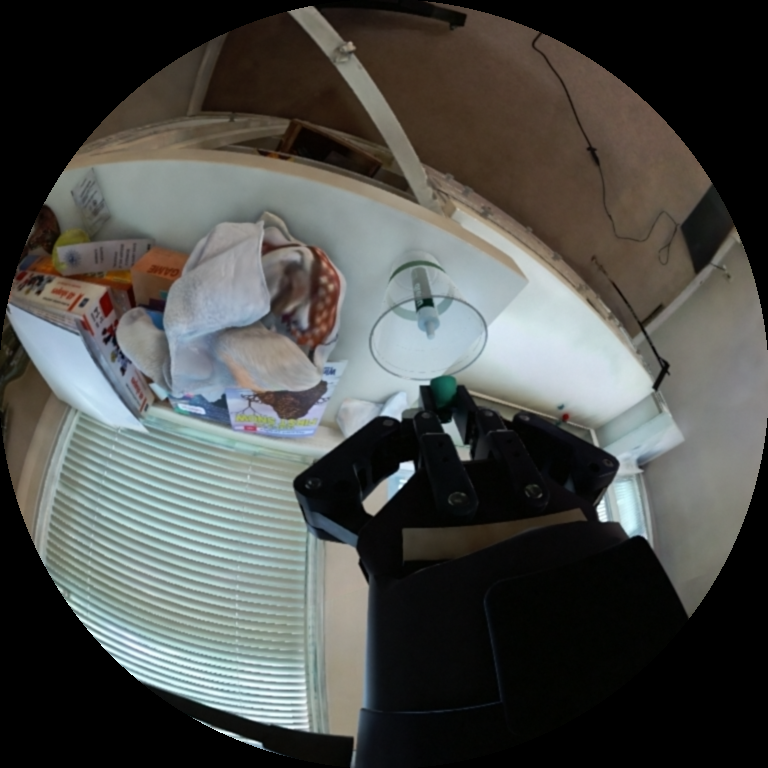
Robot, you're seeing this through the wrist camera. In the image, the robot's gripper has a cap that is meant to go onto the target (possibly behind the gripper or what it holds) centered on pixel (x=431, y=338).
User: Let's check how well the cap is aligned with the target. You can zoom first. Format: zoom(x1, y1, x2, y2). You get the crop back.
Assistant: zoom(370, 280, 530, 440)
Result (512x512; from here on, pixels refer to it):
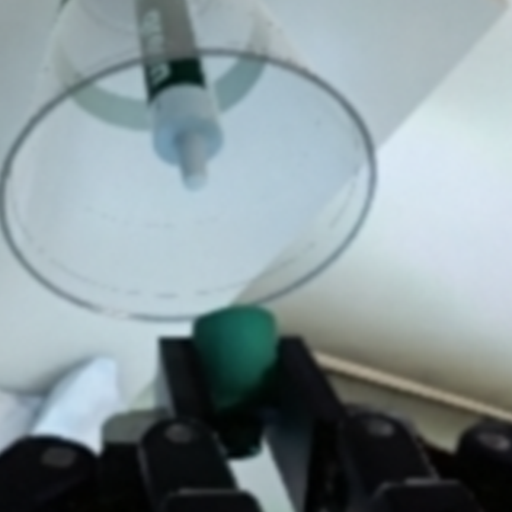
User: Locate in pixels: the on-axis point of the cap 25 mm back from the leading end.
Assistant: [236, 441]
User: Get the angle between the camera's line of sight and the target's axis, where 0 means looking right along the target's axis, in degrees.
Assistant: 45 deg
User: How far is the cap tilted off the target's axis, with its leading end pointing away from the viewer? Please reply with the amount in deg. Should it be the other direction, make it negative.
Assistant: -12
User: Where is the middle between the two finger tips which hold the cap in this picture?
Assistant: [226, 380]
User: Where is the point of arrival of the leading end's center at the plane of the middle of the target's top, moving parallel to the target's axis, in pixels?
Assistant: [206, 176]
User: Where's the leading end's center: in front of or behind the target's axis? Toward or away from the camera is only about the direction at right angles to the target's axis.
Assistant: in front
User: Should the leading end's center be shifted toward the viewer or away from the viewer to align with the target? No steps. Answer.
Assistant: away
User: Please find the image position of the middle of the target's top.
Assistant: [196, 186]
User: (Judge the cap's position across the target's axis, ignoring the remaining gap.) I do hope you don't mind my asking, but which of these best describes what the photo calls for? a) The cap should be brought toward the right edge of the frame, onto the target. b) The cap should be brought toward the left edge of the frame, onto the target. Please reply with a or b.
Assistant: b
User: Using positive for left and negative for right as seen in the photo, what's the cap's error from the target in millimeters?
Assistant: -3 mm
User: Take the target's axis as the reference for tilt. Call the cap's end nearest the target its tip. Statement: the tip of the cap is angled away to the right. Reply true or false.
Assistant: true
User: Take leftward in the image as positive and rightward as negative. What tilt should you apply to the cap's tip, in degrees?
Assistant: 7°
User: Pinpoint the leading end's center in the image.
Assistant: [232, 321]
